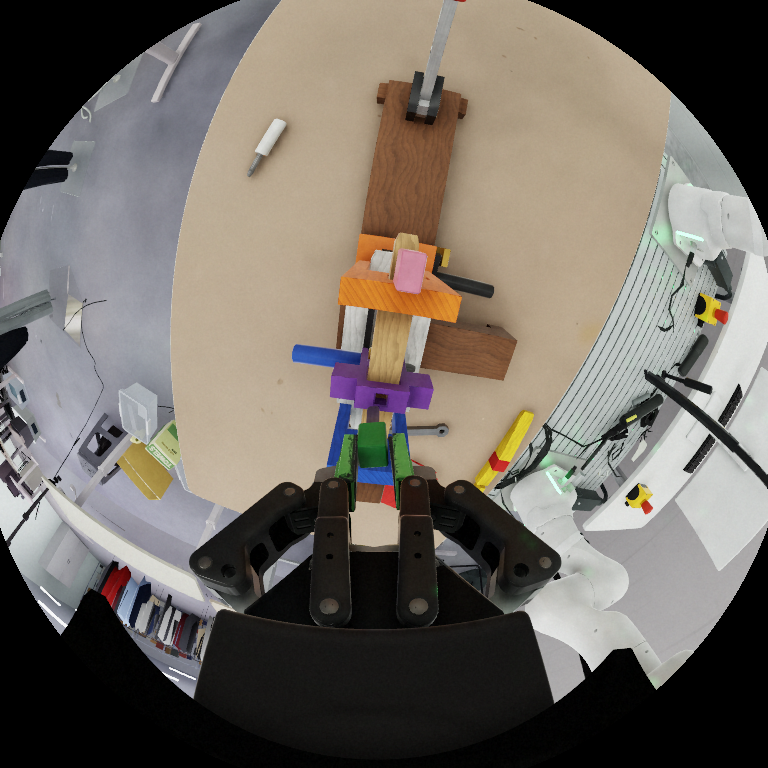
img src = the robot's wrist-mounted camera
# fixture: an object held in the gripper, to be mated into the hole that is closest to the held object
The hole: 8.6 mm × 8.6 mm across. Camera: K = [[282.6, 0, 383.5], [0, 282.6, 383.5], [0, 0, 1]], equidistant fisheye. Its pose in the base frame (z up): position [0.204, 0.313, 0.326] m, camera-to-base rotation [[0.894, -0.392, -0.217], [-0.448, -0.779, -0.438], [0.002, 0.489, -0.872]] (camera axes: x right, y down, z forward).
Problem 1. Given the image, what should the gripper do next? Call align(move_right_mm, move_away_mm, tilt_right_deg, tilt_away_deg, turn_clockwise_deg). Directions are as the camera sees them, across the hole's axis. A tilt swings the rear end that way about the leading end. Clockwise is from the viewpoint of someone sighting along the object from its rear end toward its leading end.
align(4.9, -6.7, -1, 5, 13)
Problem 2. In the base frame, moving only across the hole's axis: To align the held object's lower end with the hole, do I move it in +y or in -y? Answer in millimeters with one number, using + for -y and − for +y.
-3.5
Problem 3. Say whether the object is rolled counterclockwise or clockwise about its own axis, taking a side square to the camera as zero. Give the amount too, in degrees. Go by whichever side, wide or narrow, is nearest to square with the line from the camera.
7° counterclockwise
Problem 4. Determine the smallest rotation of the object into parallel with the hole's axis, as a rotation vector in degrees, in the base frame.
[4, -3, 0]
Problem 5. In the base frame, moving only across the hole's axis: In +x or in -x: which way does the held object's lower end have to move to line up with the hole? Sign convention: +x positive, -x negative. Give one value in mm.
7.5
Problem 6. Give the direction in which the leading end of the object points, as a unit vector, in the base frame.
[-0.05, -0.07, -1.00]
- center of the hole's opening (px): [381, 400]
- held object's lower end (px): [373, 409]
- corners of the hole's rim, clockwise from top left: [375, 393], [389, 395], [387, 406], [373, 405]
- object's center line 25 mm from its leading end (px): [373, 429]
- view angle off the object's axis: 30°
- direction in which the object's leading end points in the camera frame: [-0.02, -0.42, 0.91]
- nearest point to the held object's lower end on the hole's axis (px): [381, 401]
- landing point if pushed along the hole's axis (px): [373, 408]
